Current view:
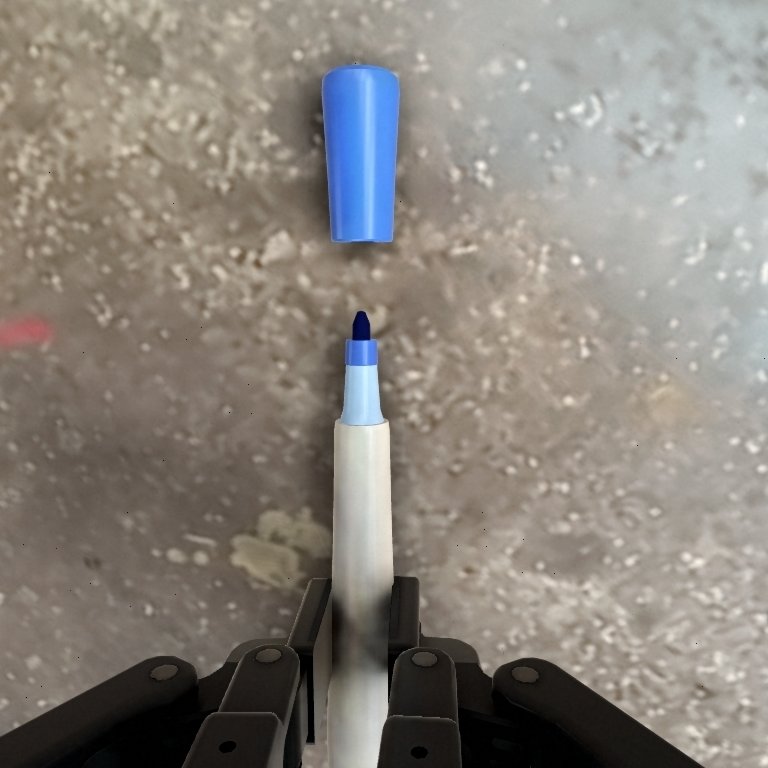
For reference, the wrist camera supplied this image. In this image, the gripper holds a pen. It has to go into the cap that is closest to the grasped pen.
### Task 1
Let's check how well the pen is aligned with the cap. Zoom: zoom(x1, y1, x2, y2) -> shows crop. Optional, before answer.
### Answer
zoom(240, 180, 500, 440)
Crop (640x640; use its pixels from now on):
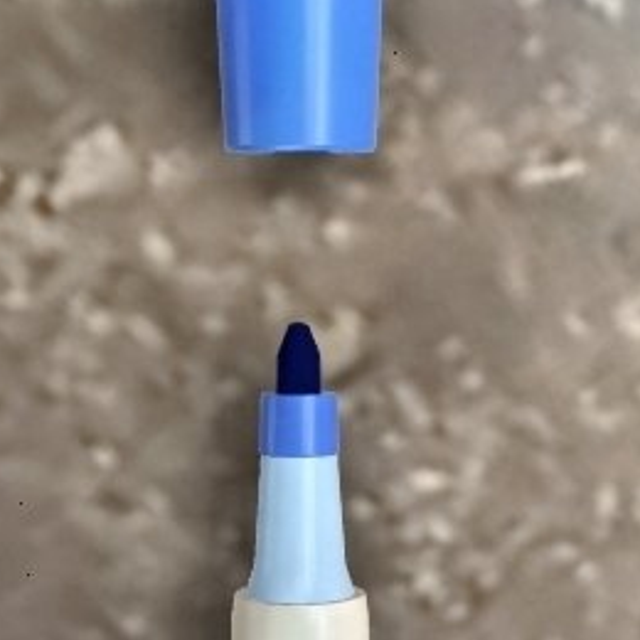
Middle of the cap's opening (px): [300, 152]
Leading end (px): [298, 321]
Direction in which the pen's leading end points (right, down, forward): [0.00, -0.99, -0.13]
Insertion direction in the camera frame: [0.00, -0.98, -0.22]
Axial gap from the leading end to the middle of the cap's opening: 16.3 mm
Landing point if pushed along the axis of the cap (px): [296, 151]
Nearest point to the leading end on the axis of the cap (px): [301, 319]
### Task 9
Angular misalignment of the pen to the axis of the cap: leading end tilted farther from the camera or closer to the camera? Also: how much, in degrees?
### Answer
Farther, 5 degrees
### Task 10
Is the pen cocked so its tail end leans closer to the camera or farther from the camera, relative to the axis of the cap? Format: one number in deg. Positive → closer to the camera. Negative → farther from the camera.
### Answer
5
